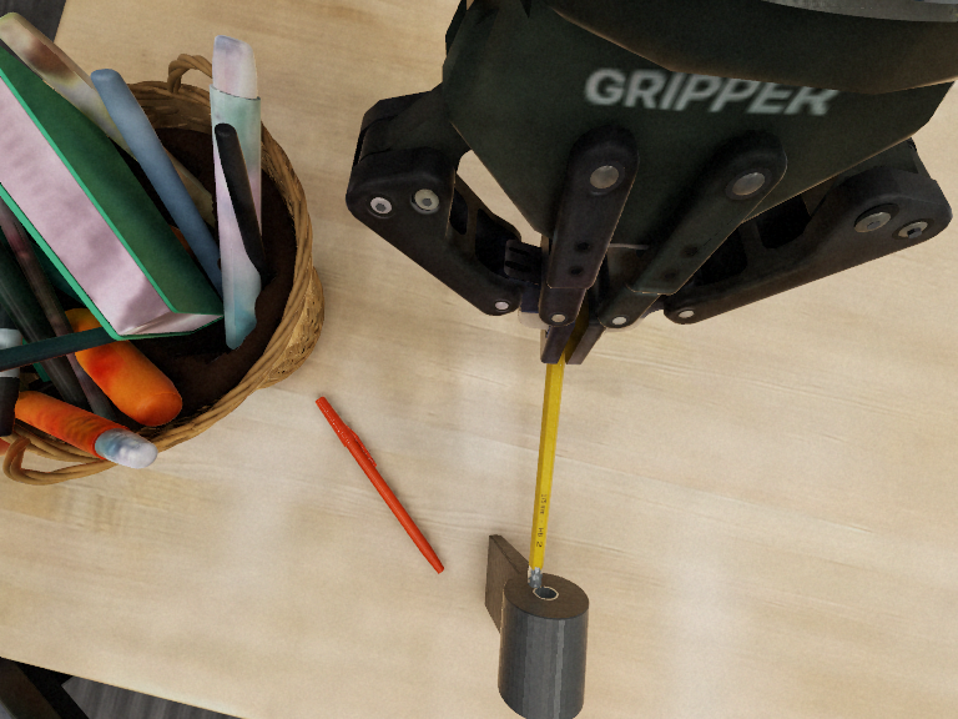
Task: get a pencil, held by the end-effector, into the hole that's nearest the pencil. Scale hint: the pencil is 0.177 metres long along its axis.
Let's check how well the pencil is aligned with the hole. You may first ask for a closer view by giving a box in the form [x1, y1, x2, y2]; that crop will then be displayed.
[450, 520, 580, 650]
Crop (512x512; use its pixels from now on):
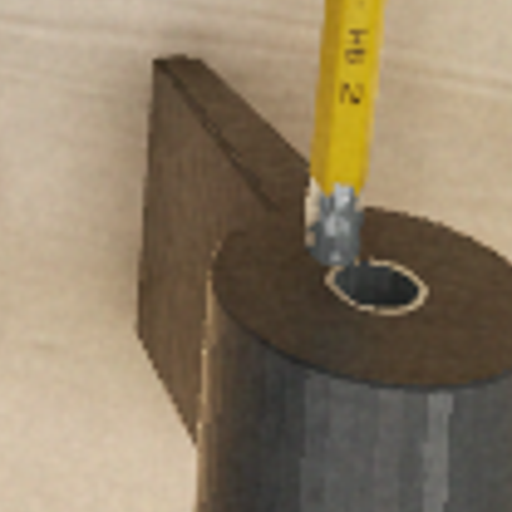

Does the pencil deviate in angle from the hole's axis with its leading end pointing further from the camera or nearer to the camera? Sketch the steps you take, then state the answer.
If it were straight, the pencil would be seen about 64° from end-on
It's seen about 43° from end-on
Its rear end leans 64 - 43 = 21° nearer to the camera, so its leading end points further from the camera
Final answer: further

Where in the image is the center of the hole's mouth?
(376, 285)

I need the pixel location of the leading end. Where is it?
(332, 243)

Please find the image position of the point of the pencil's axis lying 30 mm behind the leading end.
(349, 68)

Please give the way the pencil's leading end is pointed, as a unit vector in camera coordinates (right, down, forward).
[-0.03, 0.95, 0.32]

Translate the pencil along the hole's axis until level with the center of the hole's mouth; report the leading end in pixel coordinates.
(330, 278)
